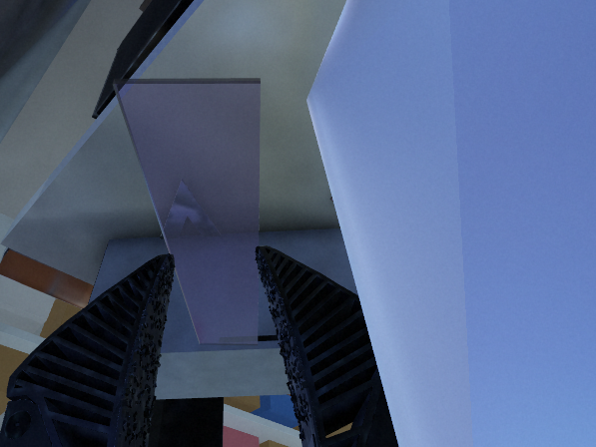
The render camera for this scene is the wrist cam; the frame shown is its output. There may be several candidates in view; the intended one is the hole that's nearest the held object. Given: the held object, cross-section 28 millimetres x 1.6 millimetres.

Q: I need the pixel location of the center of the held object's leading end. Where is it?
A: (228, 343)
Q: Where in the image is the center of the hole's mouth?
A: (253, 338)
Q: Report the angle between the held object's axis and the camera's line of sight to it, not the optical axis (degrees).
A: 17°
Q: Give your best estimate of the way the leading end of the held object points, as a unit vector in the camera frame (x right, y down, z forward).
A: [0.01, 0.63, 0.78]
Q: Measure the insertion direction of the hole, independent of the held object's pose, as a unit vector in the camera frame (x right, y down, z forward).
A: [0.05, 0.79, 0.62]
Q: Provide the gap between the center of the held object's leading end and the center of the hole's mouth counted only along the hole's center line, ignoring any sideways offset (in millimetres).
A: 3 mm
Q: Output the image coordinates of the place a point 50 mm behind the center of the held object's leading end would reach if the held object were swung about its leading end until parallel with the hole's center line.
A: (218, 278)
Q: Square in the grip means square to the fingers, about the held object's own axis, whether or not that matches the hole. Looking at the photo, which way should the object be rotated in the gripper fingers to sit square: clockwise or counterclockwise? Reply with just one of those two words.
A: counterclockwise
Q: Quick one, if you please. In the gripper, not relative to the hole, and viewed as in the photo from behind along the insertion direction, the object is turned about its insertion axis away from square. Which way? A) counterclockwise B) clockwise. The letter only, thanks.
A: B
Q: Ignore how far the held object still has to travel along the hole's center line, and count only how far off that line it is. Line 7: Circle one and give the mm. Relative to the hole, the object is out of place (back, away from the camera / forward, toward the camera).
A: Forward, toward the camera, 3 mm
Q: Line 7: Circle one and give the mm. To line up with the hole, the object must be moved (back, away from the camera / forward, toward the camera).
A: Back, away from the camera, 3 mm
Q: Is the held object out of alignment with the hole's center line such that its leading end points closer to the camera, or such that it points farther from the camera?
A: Farther
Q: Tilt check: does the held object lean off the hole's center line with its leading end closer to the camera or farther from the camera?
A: Farther
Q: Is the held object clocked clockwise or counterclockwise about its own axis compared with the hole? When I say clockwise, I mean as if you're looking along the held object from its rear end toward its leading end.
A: Clockwise
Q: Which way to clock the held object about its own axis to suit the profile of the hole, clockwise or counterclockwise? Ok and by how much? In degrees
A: Counterclockwise, 2°
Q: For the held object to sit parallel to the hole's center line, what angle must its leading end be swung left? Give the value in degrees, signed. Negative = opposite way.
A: -1
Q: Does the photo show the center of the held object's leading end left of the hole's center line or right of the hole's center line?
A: Left
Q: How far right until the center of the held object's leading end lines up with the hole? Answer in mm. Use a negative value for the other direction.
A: +12
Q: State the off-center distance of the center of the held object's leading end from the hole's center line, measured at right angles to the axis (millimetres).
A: 12 mm
